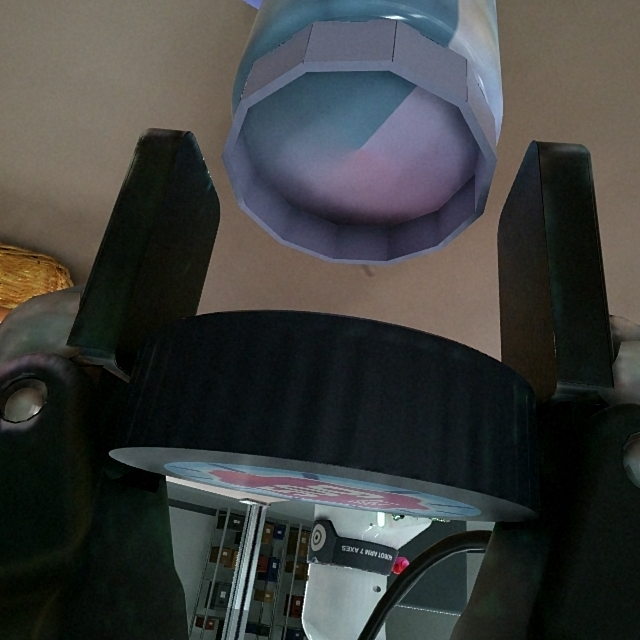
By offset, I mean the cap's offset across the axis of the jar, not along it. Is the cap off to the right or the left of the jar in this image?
The right
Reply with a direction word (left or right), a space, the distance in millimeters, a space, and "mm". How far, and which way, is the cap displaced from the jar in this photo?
right 1 mm
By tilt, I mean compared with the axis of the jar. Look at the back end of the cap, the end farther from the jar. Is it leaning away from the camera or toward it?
Away
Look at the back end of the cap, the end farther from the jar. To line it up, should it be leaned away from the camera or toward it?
Toward it
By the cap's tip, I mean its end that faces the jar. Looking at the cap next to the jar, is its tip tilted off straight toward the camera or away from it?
Its tip is tilted off toward the camera.
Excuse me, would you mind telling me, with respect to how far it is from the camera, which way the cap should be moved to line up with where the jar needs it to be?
Nearer the camera
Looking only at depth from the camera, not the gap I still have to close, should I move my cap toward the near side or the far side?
Toward the near side.
